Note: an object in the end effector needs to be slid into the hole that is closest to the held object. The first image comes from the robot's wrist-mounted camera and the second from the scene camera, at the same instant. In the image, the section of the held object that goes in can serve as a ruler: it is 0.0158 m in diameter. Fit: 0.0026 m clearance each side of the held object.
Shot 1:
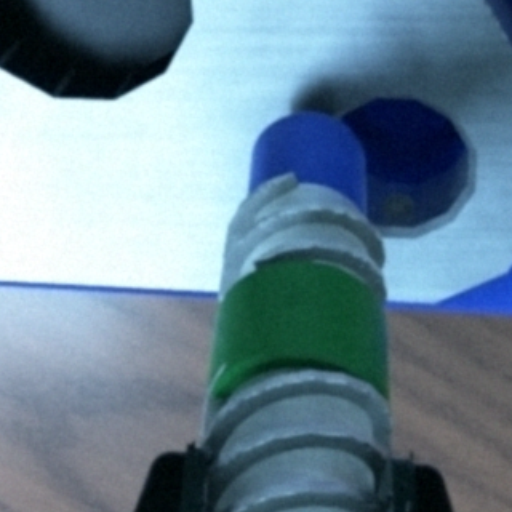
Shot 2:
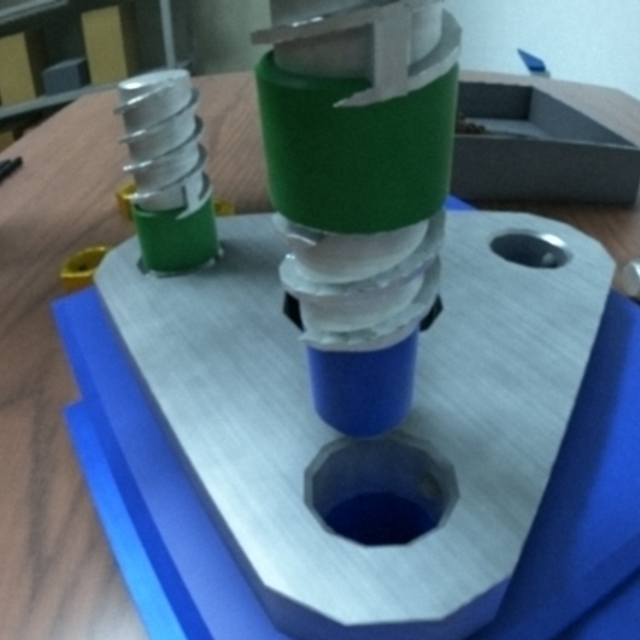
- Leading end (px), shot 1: [308, 150]
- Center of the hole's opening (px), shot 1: [394, 168]
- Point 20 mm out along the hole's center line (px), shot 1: [382, 238]
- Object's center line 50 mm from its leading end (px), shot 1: [298, 392]
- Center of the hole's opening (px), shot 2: [380, 483]
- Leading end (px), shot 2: [363, 406]
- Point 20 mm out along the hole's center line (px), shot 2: [385, 380]
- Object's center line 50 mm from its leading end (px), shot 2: [357, 98]
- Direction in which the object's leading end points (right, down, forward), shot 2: [0.01, 0.56, 0.83]
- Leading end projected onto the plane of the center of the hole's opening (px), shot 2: [362, 425]
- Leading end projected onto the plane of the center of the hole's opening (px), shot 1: [312, 136]

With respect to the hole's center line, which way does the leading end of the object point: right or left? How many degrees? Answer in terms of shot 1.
Left, 7°

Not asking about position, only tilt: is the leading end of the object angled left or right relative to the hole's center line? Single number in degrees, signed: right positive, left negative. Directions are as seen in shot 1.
-7

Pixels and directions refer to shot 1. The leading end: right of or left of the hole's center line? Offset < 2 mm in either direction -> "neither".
Left

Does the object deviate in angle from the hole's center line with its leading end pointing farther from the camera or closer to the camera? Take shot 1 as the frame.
Closer

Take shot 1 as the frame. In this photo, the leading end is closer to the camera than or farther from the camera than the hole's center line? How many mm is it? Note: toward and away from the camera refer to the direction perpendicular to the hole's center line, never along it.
Closer, 2 mm

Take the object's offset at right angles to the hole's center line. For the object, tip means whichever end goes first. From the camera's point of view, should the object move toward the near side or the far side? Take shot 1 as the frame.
Toward the far side.

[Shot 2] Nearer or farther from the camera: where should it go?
nearer
